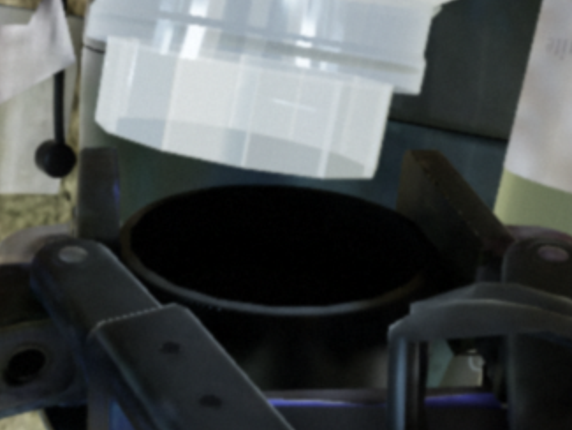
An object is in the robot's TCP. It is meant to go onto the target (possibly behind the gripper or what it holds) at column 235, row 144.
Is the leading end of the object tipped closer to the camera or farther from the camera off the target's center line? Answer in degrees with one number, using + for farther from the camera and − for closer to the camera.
-10
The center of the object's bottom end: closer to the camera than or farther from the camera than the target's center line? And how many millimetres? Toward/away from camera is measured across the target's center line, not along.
Hard to tell from this view: probably between 5 mm closer and 5 mm farther. I'd look again from closer, or from another side.
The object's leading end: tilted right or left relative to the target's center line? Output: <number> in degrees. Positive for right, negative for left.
-8
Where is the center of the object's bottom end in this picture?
[274, 237]
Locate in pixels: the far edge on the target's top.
[241, 129]
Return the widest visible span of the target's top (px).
284 px
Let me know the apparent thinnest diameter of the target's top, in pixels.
38 px
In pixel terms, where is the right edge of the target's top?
[378, 171]
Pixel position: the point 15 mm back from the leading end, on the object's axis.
[271, 315]
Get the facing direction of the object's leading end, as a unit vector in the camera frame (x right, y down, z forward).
[0.00, -0.95, -0.31]
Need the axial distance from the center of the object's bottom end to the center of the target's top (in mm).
15 mm
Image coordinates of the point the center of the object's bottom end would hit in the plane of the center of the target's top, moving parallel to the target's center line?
[291, 155]
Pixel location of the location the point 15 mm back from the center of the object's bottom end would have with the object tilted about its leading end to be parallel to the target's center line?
[258, 320]
